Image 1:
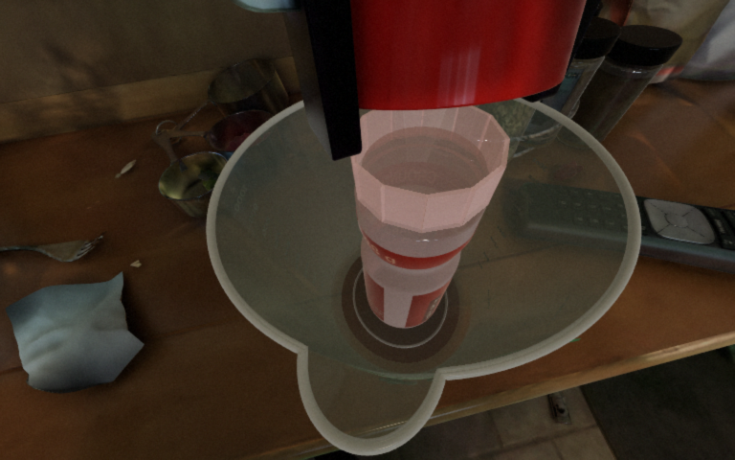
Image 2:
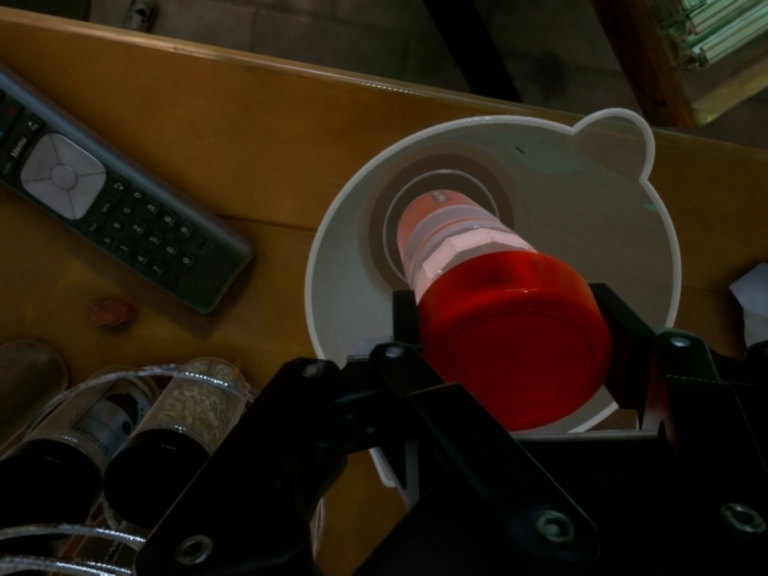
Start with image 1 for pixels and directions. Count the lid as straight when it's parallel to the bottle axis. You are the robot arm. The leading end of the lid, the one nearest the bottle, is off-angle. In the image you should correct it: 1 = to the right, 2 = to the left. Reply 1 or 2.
2

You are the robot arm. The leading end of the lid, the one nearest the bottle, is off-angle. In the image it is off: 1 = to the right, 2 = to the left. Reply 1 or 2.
1

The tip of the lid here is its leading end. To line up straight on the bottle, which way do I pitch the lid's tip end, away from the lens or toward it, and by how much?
Away from the lens, 18°

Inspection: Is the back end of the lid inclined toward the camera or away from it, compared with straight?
The back end is inclined 18° away from the camera.

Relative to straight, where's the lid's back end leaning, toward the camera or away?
It's leaning away from the camera.
